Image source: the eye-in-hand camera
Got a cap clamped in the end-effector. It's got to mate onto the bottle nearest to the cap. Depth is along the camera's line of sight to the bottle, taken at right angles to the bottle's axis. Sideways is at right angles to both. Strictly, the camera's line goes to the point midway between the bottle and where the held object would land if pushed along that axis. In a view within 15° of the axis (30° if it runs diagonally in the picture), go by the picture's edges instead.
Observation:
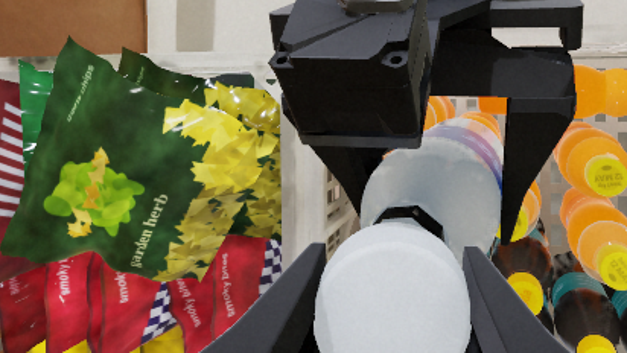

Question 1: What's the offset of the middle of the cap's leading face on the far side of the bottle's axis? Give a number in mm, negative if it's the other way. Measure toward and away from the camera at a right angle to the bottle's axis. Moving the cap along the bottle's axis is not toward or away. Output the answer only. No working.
-9
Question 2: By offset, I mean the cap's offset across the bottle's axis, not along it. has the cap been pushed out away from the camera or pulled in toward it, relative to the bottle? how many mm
pulled in toward the camera, 9 mm
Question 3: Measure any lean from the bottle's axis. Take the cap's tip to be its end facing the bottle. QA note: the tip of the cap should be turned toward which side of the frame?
Right
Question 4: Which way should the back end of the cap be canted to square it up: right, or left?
It should be canted left.
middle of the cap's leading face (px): [393, 292]
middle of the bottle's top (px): [401, 253]
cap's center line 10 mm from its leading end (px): [392, 317]
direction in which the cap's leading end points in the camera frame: [0.01, -0.04, 1.00]
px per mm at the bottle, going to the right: 3.5
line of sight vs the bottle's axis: 23 degrees
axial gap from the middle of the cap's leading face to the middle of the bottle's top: 41 mm
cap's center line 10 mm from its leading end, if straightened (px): [381, 314]
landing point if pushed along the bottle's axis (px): [425, 233]
